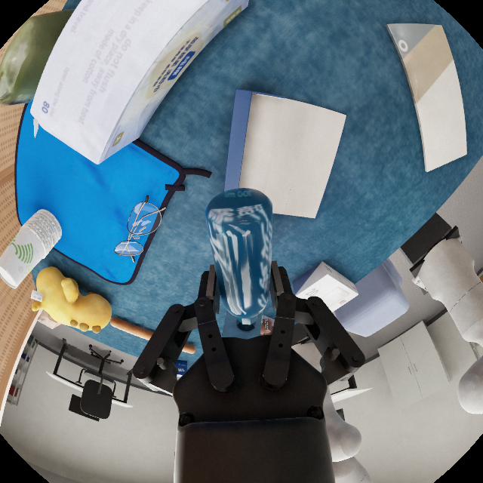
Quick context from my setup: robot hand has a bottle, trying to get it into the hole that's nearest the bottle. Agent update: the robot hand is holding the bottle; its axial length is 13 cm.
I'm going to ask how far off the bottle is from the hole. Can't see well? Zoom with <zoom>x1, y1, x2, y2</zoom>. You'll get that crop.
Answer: <zoom>200, 250, 300, 350</zoom>
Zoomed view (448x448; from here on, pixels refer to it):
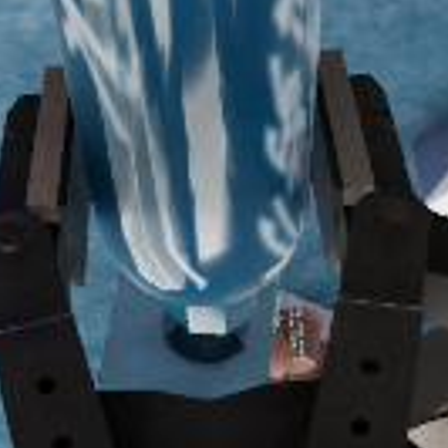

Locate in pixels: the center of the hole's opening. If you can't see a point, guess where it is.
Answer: (206, 323)

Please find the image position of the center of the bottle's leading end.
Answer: (212, 295)

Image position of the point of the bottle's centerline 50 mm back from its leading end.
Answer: (202, 161)

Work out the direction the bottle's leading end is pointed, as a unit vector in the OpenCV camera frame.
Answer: [0.06, 0.77, 0.63]

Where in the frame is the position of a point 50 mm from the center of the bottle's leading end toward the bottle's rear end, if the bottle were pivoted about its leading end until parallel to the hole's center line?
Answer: (230, 157)

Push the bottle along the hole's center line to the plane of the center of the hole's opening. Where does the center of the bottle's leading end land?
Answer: (206, 335)

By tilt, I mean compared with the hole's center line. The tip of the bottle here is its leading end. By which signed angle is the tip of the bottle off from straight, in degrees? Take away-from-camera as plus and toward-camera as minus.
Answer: +2°

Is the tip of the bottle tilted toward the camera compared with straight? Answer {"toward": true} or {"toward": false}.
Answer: {"toward": false}

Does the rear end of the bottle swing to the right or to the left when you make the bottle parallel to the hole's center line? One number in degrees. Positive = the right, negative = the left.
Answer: +6

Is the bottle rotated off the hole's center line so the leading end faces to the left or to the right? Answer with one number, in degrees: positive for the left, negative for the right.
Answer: -6

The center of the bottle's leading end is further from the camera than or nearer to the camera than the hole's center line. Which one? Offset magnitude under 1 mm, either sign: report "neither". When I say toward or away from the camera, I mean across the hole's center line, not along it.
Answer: Nearer

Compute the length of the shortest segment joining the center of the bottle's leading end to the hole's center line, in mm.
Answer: 3.4 mm
